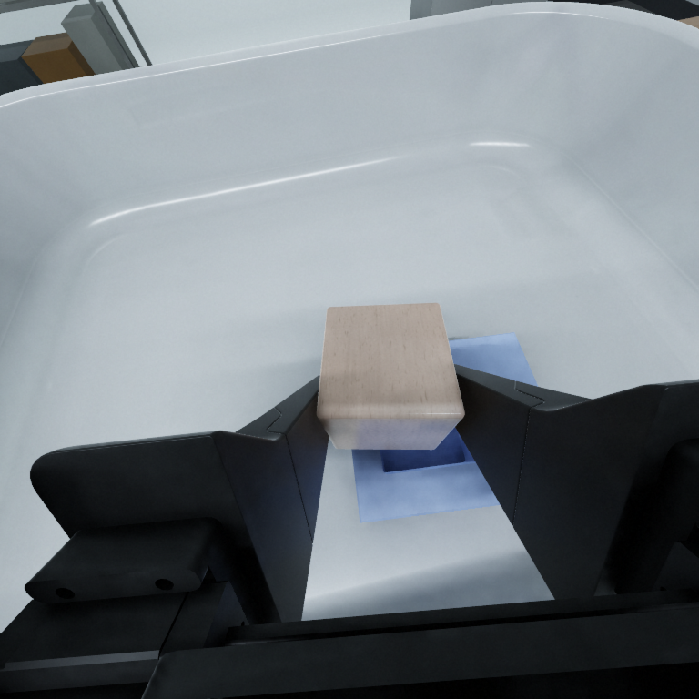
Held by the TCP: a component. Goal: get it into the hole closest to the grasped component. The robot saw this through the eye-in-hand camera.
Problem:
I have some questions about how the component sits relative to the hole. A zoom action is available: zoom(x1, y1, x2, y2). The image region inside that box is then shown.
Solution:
zoom(170, 230, 530, 590)
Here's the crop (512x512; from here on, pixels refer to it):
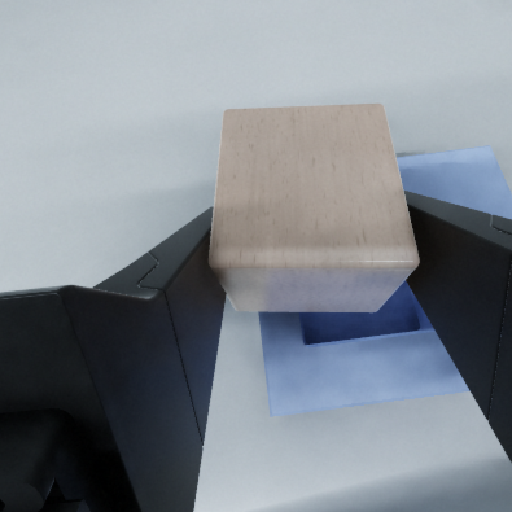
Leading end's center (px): (301, 243)
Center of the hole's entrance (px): (359, 263)
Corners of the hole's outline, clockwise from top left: (282, 206), (406, 190), (450, 329), (304, 348)
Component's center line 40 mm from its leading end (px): (305, 183)
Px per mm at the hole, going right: 2.7
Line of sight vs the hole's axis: 16°
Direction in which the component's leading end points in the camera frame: [0.08, 0.55, 0.83]
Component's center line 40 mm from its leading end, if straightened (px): (311, 206)
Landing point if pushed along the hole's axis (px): (299, 250)

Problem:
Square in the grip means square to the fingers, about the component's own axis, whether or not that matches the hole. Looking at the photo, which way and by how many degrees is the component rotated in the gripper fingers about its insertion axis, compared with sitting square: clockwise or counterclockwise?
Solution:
clockwise, 6°

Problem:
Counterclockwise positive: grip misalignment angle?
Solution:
-6°

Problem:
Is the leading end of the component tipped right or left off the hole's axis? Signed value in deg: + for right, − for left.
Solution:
1

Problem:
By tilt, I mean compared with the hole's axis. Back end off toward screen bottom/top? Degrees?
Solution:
Toward screen top, 9°

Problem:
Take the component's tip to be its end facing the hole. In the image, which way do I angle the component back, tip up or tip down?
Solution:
Tip up

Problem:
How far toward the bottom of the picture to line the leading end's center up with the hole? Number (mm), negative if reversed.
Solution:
5

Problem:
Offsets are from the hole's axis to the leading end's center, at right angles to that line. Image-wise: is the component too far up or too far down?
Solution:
Too far up

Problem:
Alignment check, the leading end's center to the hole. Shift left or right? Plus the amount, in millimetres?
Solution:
Right, 22 mm

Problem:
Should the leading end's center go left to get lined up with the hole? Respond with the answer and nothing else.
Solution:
No

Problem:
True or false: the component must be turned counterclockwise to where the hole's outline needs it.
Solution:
True
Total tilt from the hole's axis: 9°
